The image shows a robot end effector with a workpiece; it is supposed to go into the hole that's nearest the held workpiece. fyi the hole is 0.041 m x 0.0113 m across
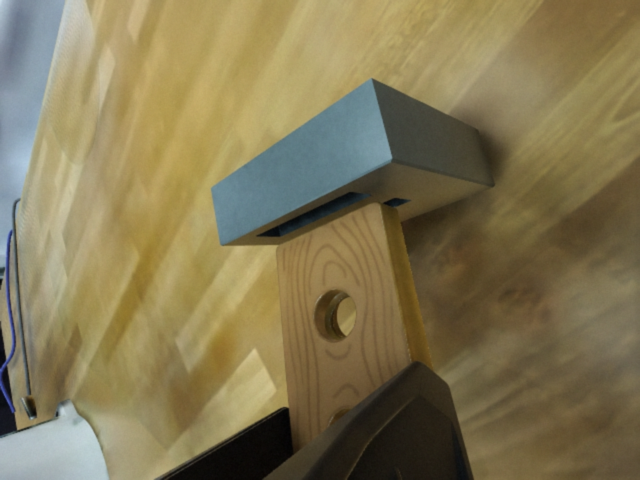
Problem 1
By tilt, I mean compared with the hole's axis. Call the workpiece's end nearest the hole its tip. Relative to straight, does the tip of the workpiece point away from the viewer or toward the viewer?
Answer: away
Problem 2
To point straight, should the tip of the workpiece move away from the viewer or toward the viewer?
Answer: toward
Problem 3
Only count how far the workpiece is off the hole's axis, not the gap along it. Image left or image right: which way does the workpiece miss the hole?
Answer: Image right
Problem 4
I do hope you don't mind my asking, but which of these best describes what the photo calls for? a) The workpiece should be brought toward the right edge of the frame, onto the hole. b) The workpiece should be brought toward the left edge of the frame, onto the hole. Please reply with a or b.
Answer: b
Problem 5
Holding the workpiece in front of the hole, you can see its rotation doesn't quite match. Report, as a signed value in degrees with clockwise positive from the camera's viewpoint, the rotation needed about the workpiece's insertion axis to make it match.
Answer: -4 degrees
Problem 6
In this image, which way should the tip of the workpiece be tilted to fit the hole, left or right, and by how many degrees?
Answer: Left, 4 degrees
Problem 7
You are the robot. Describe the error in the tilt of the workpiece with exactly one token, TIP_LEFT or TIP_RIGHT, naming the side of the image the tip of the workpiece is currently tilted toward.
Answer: TIP_RIGHT
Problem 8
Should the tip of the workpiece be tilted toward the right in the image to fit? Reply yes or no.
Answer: no
